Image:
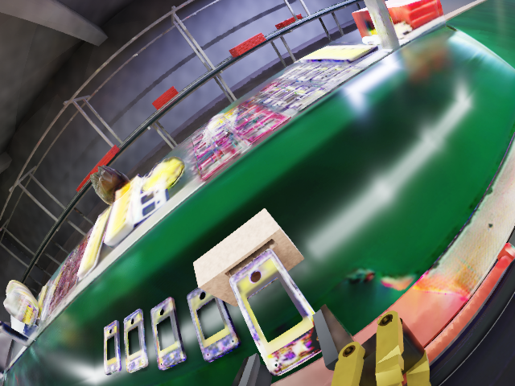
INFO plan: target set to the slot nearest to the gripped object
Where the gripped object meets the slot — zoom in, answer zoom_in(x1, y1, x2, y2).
zoom_in(130, 196, 320, 386)
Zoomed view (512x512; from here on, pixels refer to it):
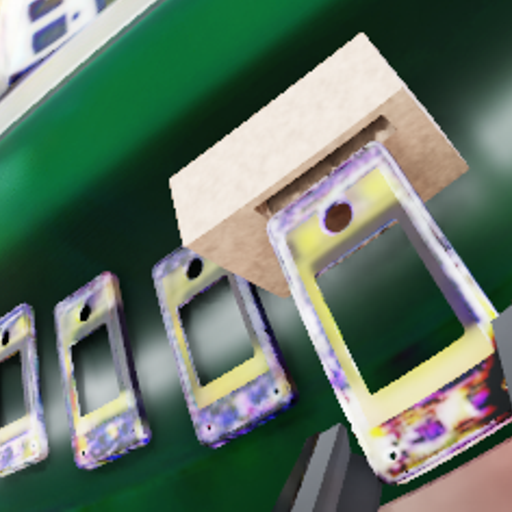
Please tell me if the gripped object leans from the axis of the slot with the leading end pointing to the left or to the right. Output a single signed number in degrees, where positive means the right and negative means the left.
-1
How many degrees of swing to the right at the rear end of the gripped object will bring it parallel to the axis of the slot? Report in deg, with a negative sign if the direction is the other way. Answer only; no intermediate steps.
-1
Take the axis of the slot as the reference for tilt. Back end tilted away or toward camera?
away
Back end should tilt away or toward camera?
toward
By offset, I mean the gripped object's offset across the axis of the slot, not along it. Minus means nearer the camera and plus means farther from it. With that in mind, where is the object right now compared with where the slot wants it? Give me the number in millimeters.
+3 mm
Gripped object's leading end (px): (322, 184)
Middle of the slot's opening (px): (325, 170)
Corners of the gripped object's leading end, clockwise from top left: (265, 220), (373, 137), (381, 145), (275, 226)
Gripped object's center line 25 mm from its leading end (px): (349, 236)
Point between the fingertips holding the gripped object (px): (436, 394)
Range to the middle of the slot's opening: 21.8 cm
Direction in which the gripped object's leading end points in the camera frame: [-0.37, -0.48, 0.80]
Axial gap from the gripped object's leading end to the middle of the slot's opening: 3 mm
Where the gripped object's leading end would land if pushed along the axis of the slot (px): (320, 178)
